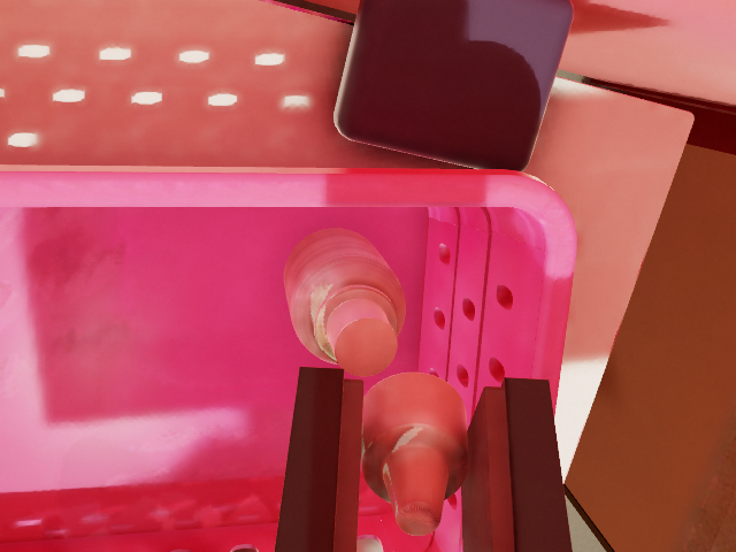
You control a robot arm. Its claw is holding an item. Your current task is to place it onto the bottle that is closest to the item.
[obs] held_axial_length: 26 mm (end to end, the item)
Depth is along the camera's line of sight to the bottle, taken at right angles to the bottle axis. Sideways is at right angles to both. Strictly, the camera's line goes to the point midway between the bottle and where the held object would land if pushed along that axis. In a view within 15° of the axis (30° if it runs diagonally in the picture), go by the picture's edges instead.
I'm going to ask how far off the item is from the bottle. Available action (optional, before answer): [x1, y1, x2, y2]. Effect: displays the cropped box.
[260, 212, 600, 552]
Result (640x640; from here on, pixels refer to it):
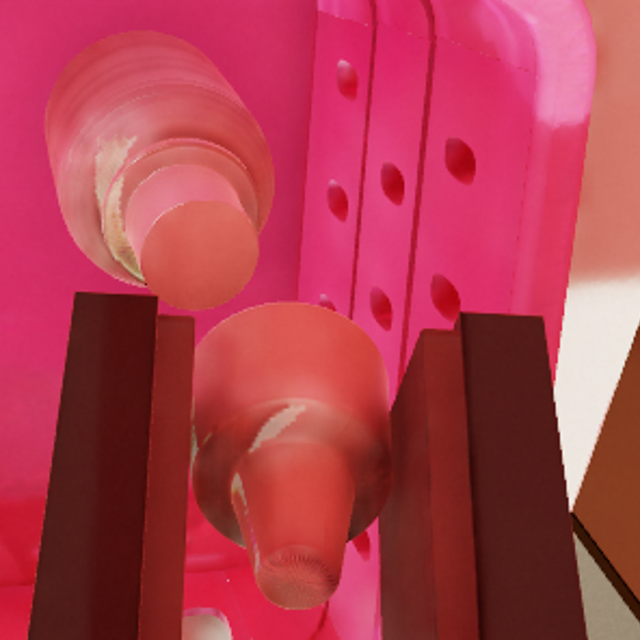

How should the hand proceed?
Tilt the item's back end 13° right and 3° toward the camera, pivoting on its leading end. Move the item 2 mm left and 5 mm toward the camera. Then slide it straight on.

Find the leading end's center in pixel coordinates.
(285, 383)

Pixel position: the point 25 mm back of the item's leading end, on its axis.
(297, 576)

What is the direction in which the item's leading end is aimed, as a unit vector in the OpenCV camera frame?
[0.01, -0.45, 0.89]

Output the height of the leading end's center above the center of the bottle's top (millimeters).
23 mm

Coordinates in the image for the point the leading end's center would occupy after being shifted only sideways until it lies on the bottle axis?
(245, 354)

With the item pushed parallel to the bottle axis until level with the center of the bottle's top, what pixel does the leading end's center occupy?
(235, 282)

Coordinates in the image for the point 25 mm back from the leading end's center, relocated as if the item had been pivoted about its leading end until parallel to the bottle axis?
(361, 537)
